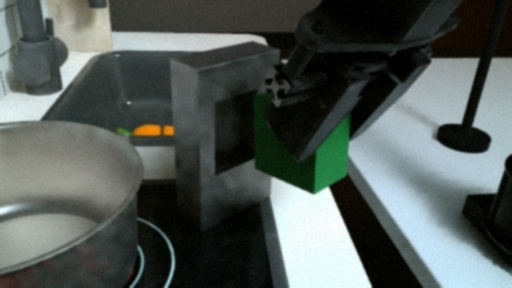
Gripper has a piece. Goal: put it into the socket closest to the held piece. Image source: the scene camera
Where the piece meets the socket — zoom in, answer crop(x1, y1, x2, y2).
crop(140, 0, 390, 250)
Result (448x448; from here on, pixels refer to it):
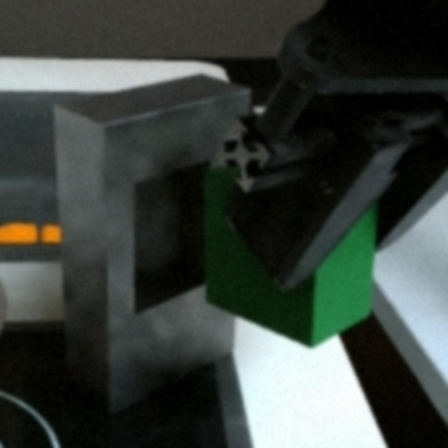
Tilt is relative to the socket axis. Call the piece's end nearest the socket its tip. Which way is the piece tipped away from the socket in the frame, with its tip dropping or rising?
dropping
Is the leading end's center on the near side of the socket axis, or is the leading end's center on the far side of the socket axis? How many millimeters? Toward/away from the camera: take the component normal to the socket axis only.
0.4 mm to the far side
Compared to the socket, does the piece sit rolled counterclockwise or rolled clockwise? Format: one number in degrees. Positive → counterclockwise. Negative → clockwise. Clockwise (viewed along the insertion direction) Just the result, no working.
-1
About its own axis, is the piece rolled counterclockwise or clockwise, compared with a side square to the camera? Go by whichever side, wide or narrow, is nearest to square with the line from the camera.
Counterclockwise
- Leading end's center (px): [236, 227]
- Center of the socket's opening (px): [172, 237]
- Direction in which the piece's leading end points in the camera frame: [-0.71, -0.27, 0.65]
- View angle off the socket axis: 48°
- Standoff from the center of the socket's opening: 19.6 mm
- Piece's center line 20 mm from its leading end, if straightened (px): [290, 251]
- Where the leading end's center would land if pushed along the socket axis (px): [189, 205]
